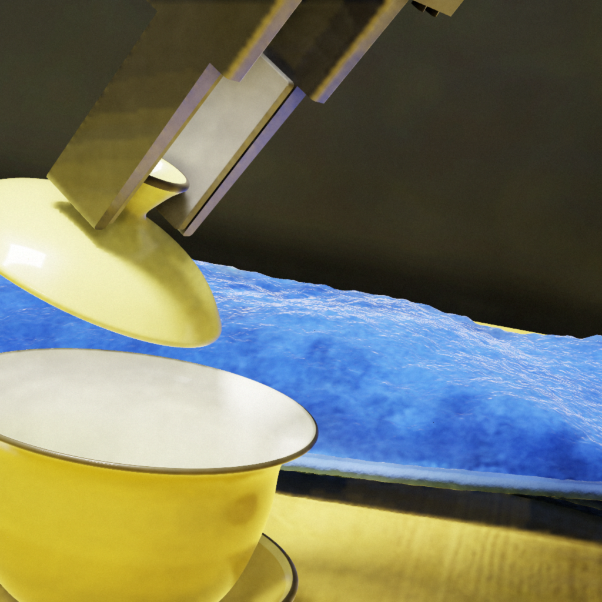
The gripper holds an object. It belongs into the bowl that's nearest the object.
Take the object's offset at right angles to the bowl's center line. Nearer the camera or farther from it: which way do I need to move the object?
Nearer the camera.
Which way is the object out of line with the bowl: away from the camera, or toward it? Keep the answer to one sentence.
It is out of line away from the camera.
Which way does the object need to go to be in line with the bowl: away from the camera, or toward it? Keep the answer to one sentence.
It needs to go toward the camera.
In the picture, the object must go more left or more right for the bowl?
More right
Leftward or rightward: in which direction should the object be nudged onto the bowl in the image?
Rightward
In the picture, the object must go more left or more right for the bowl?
More right
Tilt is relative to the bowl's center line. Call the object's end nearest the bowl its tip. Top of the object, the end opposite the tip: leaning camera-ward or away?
Camera-ward
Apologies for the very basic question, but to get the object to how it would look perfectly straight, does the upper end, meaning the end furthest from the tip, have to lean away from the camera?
Yes
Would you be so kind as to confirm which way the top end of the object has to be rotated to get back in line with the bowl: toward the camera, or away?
Away
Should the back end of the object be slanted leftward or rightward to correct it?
It should be slanted leftward.
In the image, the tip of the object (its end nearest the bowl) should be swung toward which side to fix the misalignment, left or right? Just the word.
right
